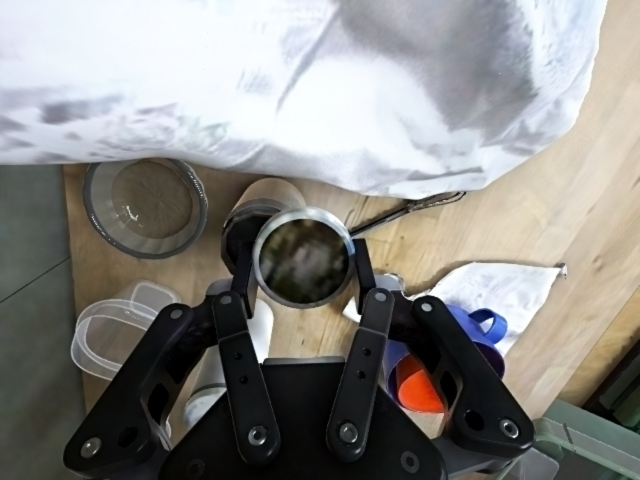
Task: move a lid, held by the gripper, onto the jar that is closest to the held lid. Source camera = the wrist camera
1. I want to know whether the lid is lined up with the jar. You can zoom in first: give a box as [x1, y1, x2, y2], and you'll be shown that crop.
[150, 120, 420, 390]
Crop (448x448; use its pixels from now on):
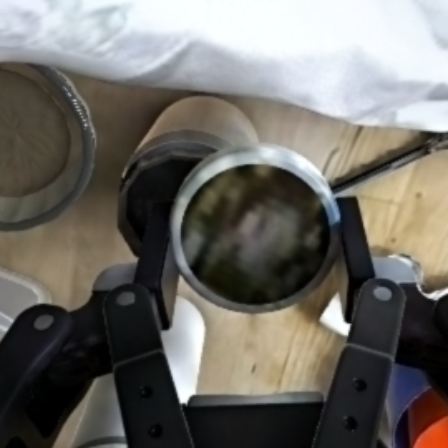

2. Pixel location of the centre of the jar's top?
(185, 218)

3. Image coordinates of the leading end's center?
(255, 223)

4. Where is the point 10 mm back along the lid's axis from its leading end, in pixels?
(256, 235)

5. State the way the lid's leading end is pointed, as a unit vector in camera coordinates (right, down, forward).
[-0.07, -0.32, 0.95]

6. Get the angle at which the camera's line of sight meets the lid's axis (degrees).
21°

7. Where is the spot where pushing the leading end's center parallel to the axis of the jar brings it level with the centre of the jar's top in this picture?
(255, 204)

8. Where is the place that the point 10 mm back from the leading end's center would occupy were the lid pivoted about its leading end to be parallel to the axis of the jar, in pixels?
(256, 238)

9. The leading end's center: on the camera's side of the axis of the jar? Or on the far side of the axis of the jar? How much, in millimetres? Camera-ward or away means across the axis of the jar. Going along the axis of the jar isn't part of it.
camera's side, 9.3 mm

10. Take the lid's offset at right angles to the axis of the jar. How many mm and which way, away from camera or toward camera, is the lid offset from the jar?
9.3 mm toward the camera.

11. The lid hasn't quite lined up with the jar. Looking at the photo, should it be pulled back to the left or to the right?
It should be pulled back to the left.

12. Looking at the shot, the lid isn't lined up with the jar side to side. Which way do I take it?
Left

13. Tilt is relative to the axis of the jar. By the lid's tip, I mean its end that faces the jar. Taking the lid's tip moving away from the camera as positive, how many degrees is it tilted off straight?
6°
